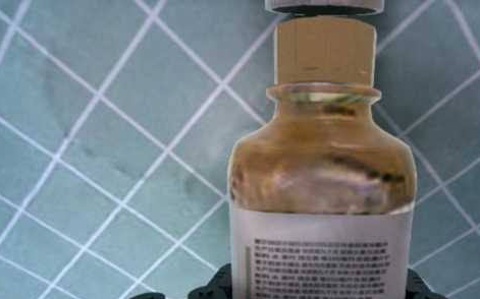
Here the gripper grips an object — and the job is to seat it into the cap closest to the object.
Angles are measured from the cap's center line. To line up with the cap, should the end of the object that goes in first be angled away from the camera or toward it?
toward
